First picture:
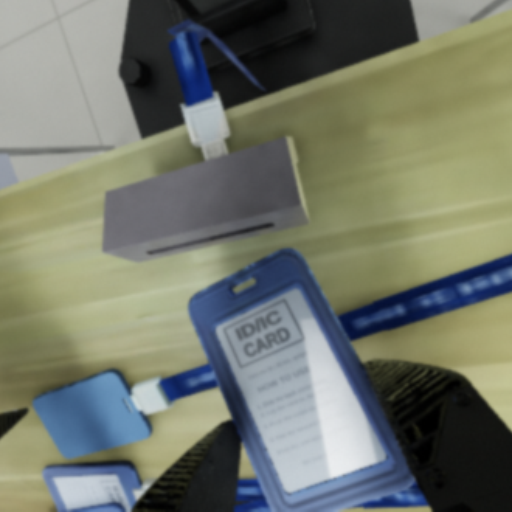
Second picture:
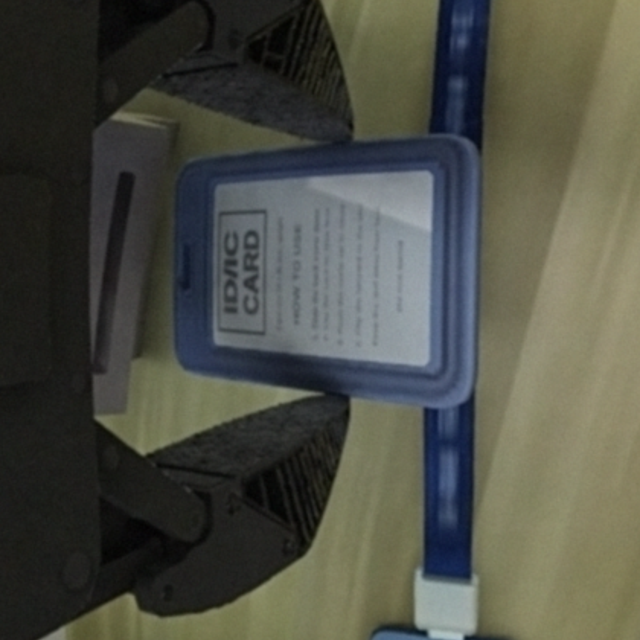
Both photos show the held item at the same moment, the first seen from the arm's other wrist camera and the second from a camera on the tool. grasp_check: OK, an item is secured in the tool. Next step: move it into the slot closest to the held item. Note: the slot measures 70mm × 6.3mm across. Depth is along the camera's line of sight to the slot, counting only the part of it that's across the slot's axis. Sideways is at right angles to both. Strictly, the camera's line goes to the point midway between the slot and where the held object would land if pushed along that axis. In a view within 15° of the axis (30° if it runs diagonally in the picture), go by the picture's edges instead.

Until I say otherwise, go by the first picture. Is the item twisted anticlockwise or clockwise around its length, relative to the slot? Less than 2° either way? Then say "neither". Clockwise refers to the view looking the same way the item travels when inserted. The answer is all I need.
neither

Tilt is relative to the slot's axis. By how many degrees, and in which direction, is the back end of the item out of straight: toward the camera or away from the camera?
7°, away from the camera

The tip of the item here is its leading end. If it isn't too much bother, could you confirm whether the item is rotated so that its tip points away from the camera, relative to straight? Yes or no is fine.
No

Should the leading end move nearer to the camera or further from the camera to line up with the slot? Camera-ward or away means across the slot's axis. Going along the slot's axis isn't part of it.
Nearer

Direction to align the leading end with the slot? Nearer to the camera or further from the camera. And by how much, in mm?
Nearer, 13.2 mm

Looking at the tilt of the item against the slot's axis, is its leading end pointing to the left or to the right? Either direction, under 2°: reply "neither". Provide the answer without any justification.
Left

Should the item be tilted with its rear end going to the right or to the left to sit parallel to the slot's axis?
Left

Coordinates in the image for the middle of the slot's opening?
(207, 239)

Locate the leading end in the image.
(237, 271)

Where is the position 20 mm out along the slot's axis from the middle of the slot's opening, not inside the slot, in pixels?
(210, 279)

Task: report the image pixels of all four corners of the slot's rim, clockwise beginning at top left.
(144, 252), (272, 222), (275, 226), (151, 254)

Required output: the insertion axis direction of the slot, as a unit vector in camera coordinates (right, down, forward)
[-0.12, -0.91, 0.41]

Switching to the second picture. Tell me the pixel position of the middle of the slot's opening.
(110, 276)

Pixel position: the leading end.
(176, 266)

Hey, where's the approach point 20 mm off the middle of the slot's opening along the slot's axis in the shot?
(132, 294)

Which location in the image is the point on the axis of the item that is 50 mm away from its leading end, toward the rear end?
(288, 267)

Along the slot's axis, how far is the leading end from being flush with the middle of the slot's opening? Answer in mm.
15.2 mm

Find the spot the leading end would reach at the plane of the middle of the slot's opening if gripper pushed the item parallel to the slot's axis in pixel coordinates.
(158, 254)

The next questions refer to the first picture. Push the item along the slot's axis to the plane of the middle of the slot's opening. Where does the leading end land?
(233, 244)
